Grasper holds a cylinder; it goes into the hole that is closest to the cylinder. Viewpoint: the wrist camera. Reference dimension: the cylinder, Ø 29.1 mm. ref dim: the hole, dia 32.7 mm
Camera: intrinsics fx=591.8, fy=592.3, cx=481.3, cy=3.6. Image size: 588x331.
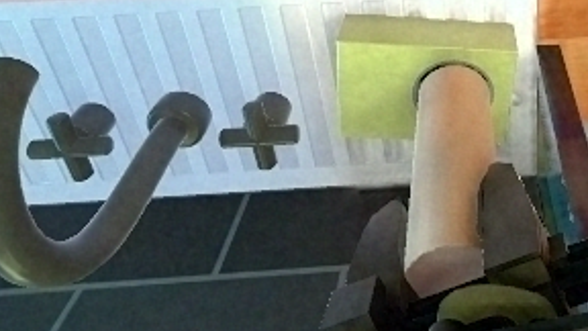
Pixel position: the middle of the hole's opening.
(453, 94)
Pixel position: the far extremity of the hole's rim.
(453, 124)
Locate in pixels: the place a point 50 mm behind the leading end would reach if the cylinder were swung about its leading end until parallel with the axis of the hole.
(454, 183)
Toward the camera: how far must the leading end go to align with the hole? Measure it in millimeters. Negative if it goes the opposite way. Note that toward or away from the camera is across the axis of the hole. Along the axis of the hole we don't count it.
-6.6
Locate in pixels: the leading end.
(454, 95)
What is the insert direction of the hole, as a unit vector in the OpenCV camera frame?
[-0.04, -0.46, 0.89]
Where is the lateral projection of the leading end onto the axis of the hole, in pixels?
(453, 108)
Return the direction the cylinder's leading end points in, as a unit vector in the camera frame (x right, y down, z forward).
[-0.05, -0.45, 0.89]
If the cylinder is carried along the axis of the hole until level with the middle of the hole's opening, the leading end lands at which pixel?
(454, 82)
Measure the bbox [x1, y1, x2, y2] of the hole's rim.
[415, 62, 490, 124]
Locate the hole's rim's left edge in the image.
(415, 94)
